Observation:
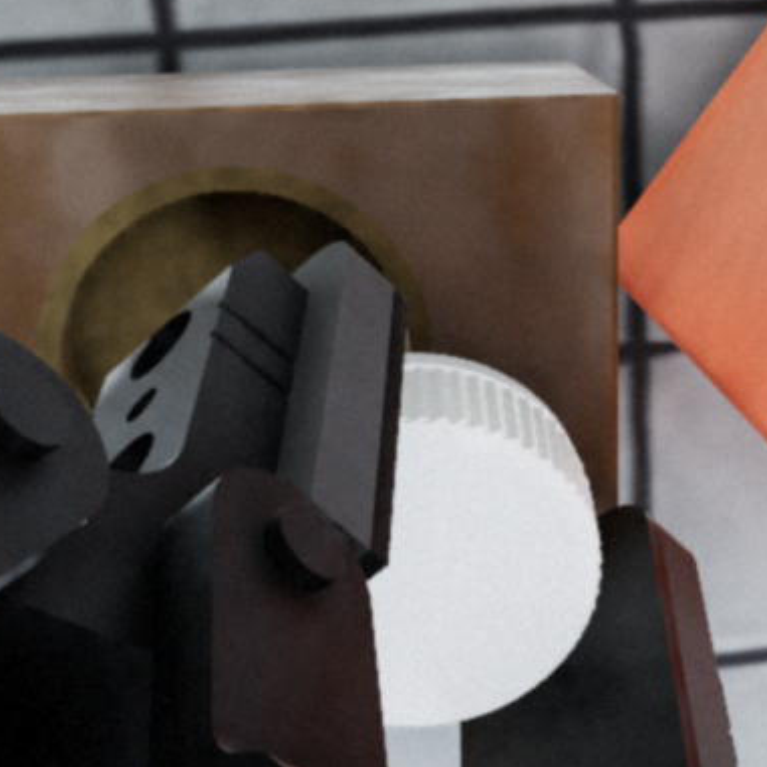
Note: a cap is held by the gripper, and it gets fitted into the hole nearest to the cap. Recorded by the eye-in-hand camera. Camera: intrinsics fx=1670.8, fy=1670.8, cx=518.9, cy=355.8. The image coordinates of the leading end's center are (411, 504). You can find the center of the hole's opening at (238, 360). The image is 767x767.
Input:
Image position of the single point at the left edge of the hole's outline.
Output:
(62, 376)
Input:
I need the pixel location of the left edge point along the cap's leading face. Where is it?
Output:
(237, 517)
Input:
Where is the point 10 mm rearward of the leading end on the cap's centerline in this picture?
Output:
(416, 572)
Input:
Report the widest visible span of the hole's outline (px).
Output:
349 px
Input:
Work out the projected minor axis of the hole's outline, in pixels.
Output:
329 px
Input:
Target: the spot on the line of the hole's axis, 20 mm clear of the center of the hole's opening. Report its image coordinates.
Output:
(233, 432)
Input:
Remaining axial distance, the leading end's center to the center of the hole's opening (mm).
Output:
14 mm
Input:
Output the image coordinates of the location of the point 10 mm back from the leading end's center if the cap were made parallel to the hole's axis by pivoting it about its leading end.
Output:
(422, 550)
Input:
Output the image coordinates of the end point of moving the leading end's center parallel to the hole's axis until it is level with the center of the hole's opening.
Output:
(399, 450)
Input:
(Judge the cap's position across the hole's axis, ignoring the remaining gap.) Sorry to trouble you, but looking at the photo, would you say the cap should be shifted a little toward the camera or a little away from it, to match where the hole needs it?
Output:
toward
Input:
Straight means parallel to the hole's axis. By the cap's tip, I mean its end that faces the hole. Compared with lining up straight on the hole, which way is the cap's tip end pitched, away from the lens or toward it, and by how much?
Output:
Toward the lens, 11°
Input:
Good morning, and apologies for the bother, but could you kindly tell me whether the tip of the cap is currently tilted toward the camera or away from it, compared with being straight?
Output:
Toward
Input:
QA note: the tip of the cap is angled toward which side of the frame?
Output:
Right
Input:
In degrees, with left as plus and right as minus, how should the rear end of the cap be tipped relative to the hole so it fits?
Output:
-3°
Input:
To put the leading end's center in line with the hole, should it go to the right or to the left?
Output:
left
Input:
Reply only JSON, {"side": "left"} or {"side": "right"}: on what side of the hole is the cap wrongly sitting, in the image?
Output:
{"side": "right"}
